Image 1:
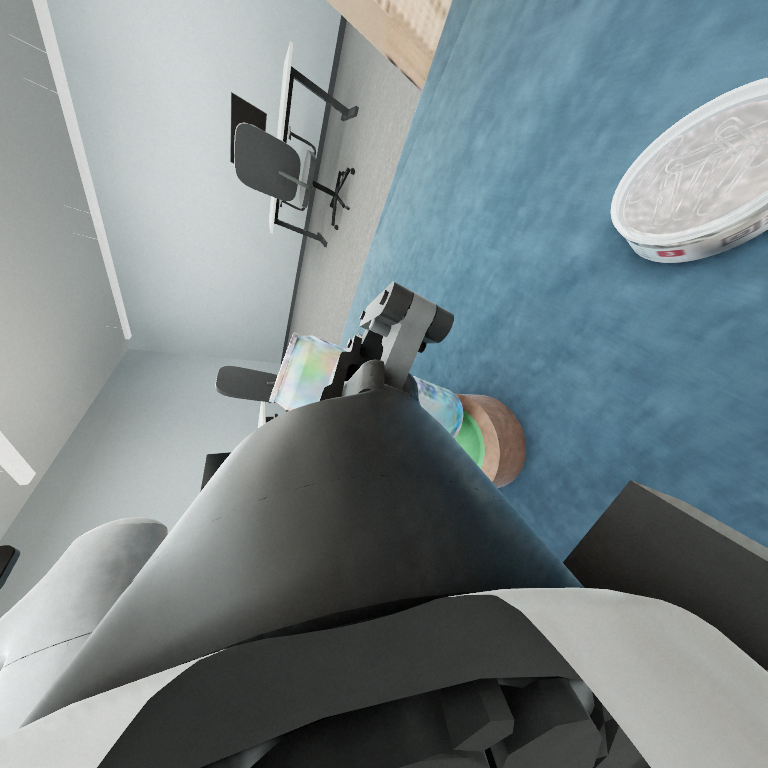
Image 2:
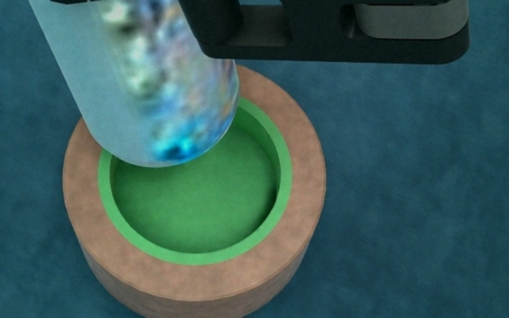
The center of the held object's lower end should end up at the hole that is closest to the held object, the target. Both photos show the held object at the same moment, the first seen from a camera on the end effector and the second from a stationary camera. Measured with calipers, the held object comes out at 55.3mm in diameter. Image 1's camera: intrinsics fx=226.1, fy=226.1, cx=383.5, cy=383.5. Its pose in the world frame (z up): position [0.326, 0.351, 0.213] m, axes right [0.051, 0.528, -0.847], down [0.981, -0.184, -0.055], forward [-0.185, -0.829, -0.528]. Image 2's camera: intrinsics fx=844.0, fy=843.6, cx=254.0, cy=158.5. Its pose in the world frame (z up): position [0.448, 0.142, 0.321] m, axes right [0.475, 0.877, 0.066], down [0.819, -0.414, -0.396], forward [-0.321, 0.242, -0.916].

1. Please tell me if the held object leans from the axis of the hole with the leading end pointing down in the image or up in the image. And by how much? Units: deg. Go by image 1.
down, 16.0°
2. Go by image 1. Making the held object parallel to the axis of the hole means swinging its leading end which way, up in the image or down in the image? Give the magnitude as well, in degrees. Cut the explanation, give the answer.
up, 16.0°
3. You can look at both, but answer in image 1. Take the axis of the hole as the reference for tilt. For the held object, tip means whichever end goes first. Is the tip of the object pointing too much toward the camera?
Yes
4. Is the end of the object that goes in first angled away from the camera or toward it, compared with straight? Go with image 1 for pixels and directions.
toward
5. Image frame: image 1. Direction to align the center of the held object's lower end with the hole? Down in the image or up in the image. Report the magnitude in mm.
down, 23 mm
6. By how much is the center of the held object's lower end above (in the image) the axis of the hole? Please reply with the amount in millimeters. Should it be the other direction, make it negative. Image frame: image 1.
23
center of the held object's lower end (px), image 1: [443, 418]
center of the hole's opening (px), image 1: [451, 442]
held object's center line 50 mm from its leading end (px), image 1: [399, 404]
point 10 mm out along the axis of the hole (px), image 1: [444, 443]
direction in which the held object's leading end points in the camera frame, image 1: [0.86, 0.31, 0.40]
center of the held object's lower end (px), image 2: [166, 110]
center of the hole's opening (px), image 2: [195, 171]
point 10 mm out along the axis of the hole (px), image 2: [195, 160]
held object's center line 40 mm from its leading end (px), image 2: [140, 32]
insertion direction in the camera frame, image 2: [-0.07, 0.40, 0.92]
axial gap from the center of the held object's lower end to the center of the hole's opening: 8 mm
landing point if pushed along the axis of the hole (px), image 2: [166, 120]
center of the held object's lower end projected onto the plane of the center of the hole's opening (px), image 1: [449, 418]
